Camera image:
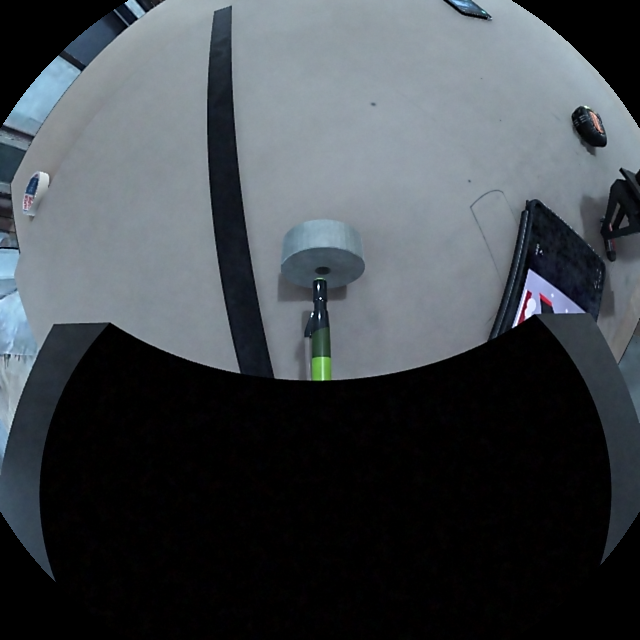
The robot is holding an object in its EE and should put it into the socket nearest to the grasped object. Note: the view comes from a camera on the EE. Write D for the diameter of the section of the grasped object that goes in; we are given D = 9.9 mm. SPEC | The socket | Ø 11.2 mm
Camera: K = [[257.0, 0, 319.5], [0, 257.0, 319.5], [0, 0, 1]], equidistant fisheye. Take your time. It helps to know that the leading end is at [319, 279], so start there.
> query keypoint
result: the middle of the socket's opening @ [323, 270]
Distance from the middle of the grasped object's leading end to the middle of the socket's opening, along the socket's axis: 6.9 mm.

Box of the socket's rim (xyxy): [314, 266, 331, 274]
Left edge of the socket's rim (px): [314, 271]
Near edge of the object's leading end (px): [319, 277]
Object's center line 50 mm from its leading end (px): [321, 355]
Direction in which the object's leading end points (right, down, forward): [-0.02, -0.95, 0.32]
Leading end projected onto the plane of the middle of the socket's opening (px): [319, 270]
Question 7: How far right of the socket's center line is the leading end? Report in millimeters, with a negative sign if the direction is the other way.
-2
